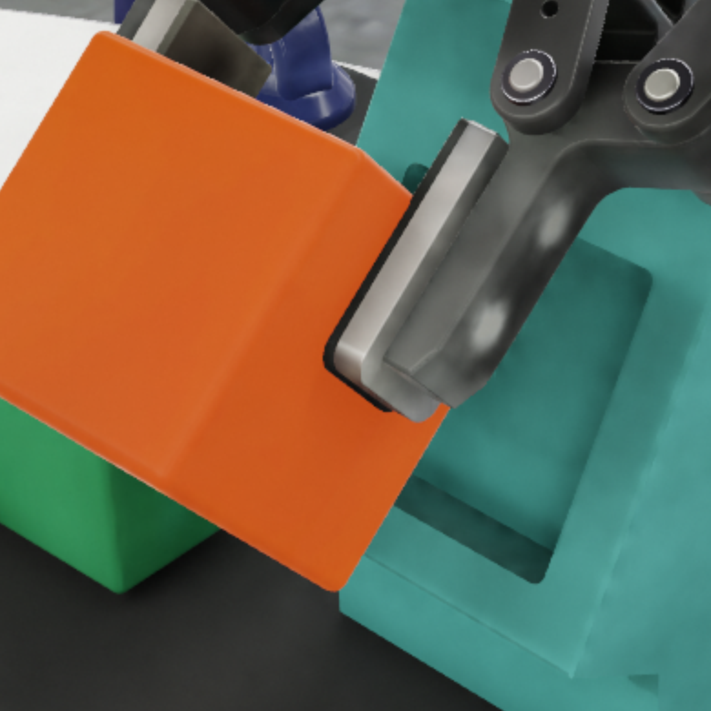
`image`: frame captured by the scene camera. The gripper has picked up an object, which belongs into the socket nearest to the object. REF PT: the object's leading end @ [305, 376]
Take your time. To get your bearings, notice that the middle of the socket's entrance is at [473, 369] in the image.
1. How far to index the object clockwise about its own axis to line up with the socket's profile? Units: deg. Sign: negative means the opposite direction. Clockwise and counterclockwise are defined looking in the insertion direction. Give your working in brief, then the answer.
Across its leading end, its midline runs from [216, 525] to [394, 228]
Matched to the socket, that would run from [216, 525] to [393, 228]
So it's rolled about 0°
Final answer: 0
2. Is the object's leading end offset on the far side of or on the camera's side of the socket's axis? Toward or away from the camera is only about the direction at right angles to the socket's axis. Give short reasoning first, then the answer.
Leading end at [305, 376], socket at [473, 369]
Gap along the axis ≈ 38.1 mm
Pushed straight in, it lands at [466, 387]
Its miss has a component of 6.2 px away from the camera
Scale that way ≈ 5.2 px/mm
Offset = 6.2 / 5.2 = 1.2 mm
Final answer: far side
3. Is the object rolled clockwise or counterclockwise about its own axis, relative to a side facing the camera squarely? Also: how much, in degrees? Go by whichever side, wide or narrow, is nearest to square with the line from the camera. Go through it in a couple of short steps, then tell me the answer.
Across its leading end, its midline runs from [216, 525] to [394, 228]
Square to the camera, that would run from [204, 516] to [407, 235]
So it's rolled about 6° counterclockwise
Final answer: 6° counterclockwise
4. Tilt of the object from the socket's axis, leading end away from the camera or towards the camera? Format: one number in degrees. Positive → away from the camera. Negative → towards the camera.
9
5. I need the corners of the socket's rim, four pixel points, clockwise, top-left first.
[410, 158], [656, 273], [539, 589], [306, 456]
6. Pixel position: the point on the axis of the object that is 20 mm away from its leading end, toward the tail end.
[237, 327]
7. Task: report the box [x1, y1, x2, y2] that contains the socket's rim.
[306, 158, 656, 589]
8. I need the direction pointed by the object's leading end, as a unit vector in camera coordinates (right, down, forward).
[0.46, 0.32, 0.83]
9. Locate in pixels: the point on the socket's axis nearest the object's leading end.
[313, 356]
